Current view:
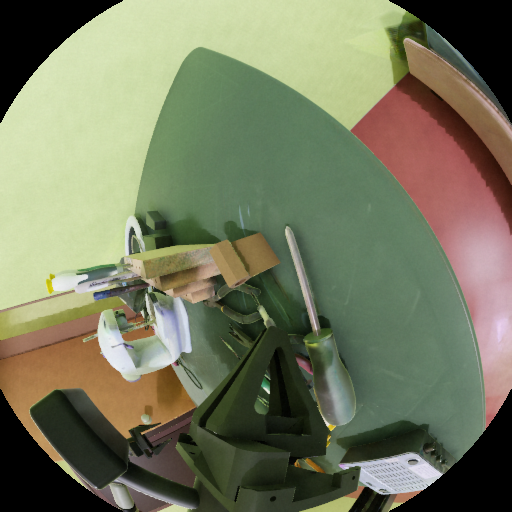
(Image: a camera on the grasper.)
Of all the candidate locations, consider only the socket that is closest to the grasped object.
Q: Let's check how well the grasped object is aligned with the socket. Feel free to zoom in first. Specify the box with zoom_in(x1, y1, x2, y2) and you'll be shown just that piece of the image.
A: zoom_in(200, 240, 300, 340)
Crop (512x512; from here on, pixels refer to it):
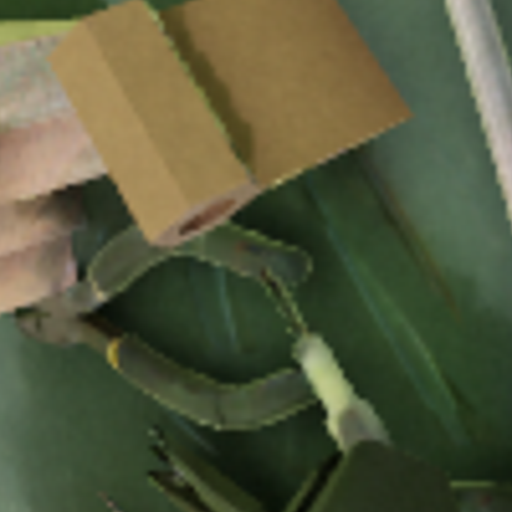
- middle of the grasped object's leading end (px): [263, 267]
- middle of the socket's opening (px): [207, 216]
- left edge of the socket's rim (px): [179, 233]
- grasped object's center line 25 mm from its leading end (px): [352, 423]
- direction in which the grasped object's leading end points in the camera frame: [-0.49, -0.82, 0.29]
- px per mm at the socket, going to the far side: 1.6
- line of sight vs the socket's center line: 77.6 deg
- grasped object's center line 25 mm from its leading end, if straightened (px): [357, 420]

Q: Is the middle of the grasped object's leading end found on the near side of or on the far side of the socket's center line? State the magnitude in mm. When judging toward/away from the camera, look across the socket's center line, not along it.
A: Can't tell exactly from this view: somewhere between 6.0 mm to the near side and 8.0 mm to the far side. A closer look or another angle would help.

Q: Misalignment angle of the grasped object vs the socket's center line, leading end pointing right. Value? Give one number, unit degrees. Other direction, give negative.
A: 1.7

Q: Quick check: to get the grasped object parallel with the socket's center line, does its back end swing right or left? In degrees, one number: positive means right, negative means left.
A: 1.7
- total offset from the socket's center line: 5.2 mm
